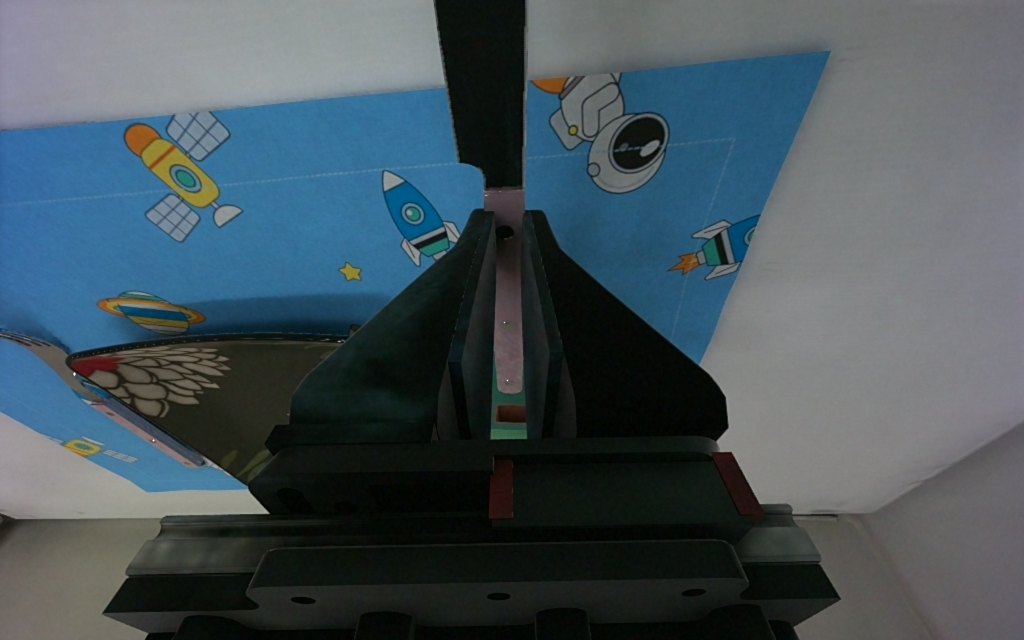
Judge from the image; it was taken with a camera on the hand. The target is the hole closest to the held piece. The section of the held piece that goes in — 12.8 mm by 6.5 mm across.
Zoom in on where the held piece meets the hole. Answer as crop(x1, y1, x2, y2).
crop(430, 290, 570, 430)
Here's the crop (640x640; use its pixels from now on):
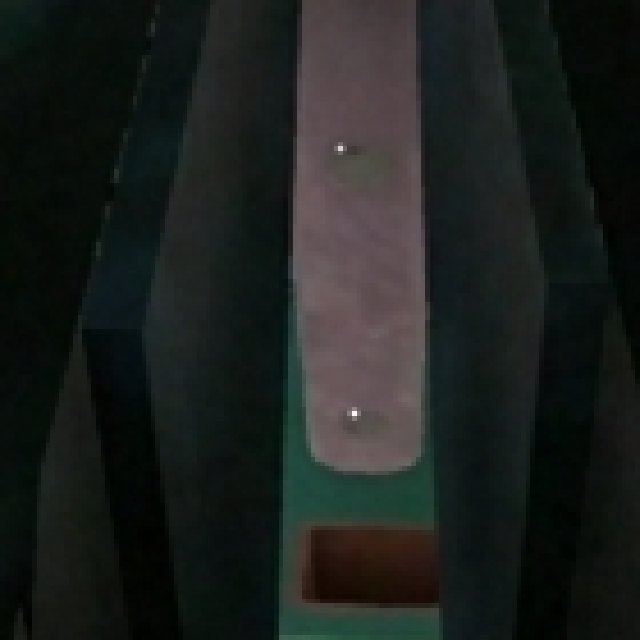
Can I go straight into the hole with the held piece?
No. Tilt the held piece's back end 8.0° away from the viewer, pivoting on its leading end. Then guide it straight in.
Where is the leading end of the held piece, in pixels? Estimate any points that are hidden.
[367, 450]
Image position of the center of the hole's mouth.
[374, 566]
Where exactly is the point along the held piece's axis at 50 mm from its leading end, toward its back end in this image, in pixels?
[357, 190]
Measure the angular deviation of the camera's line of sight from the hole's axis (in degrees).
32.4°
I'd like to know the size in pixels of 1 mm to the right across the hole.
8.1
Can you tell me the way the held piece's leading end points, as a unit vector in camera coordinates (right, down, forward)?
[0.01, 0.63, 0.78]
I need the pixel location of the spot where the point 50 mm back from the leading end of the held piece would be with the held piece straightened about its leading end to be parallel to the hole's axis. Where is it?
[354, 134]
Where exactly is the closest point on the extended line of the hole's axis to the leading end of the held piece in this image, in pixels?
[370, 461]
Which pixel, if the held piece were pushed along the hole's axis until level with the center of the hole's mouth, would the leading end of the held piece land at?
[371, 555]
